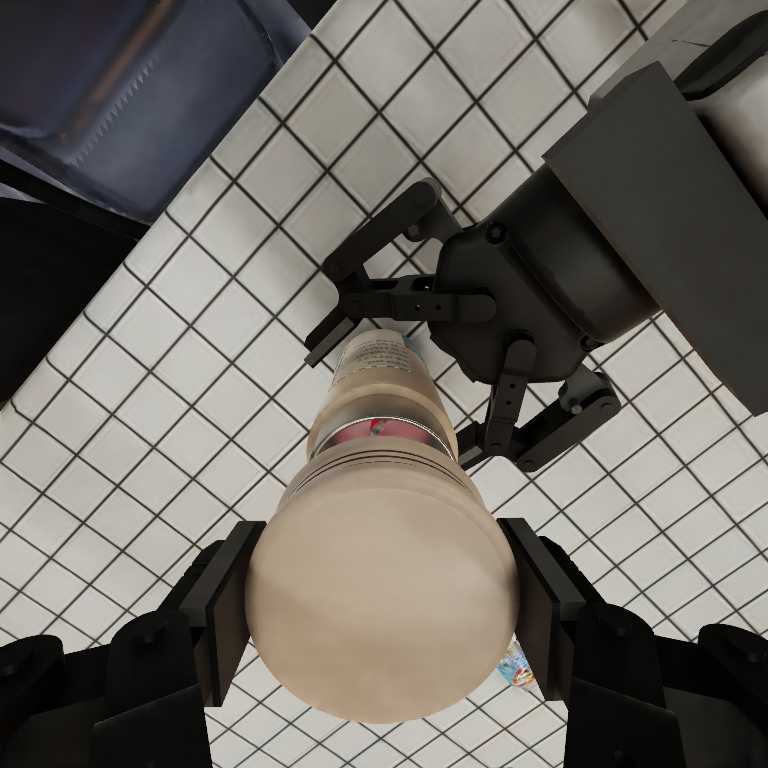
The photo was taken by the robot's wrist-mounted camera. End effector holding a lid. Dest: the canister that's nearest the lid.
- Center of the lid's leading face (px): (381, 539)
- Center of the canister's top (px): (382, 488)
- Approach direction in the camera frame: [-0.01, -0.28, 0.96]
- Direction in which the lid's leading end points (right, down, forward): [-0.02, -0.15, 0.99]
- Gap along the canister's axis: 28.9 mm
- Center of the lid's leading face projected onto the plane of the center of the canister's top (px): (381, 489)
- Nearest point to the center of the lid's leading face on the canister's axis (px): (383, 538)

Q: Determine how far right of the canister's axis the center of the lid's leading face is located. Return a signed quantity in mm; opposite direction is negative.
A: -0.5

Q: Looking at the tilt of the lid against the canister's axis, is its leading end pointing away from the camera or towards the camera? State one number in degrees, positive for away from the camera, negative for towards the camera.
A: +7.6

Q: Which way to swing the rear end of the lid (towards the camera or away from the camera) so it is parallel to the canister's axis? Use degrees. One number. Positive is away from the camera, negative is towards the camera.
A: +7.6

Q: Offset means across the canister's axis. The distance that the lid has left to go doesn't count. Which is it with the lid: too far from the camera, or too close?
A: Too far from the camera, 0.7 mm.
